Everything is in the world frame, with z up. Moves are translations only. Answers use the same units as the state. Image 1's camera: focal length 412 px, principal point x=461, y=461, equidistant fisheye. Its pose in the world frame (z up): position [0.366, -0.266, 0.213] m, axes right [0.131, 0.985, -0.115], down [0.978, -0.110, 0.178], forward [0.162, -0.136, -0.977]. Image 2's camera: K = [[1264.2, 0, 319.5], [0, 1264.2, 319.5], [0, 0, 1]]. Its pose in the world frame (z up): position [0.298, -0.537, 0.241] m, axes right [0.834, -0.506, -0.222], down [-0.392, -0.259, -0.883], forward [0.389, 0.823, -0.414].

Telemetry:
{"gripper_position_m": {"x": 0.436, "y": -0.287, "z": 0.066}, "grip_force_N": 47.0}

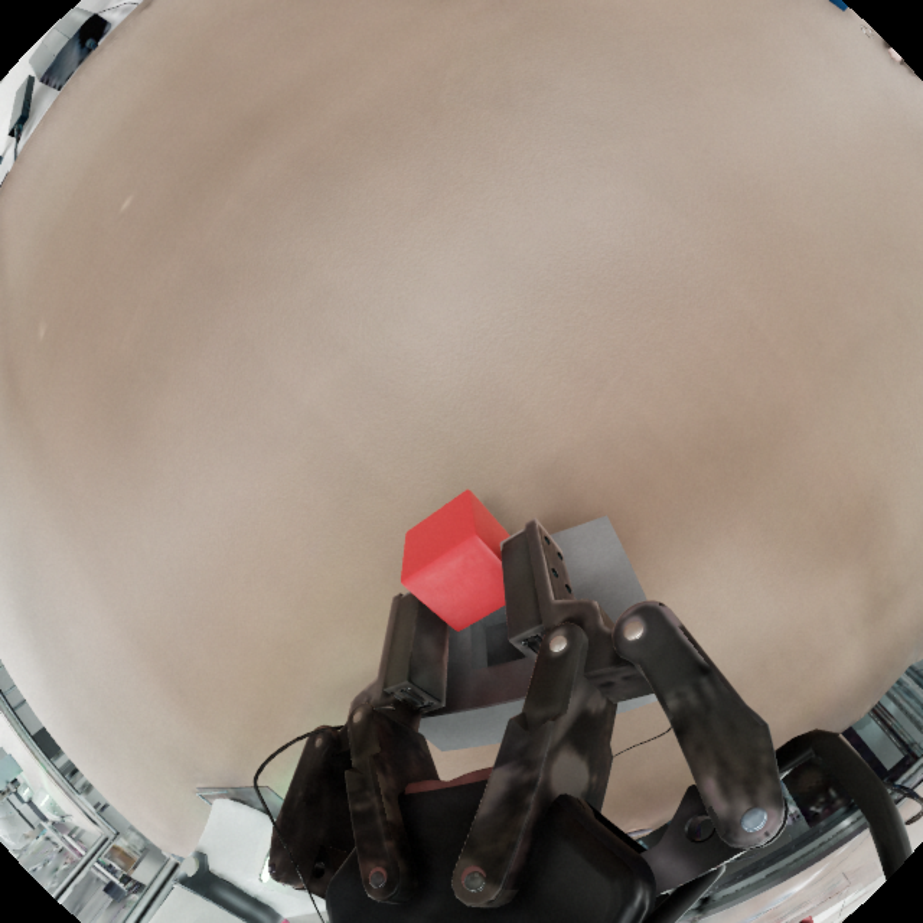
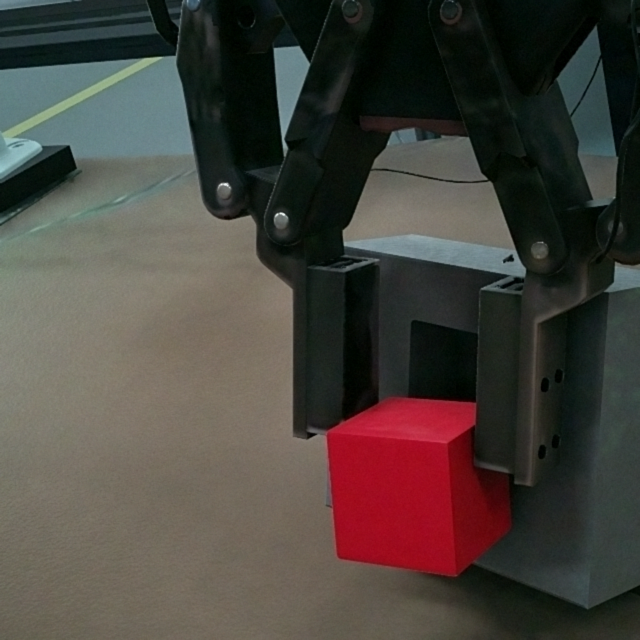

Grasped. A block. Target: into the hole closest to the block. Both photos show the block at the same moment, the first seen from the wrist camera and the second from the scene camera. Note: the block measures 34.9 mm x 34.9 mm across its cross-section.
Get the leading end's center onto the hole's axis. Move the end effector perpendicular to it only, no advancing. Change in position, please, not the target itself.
{"x": 0.003, "y": 0.008, "z": 0.014}
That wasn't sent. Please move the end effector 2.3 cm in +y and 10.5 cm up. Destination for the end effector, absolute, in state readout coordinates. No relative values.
{"x": 0.436, "y": -0.264, "z": 0.171}
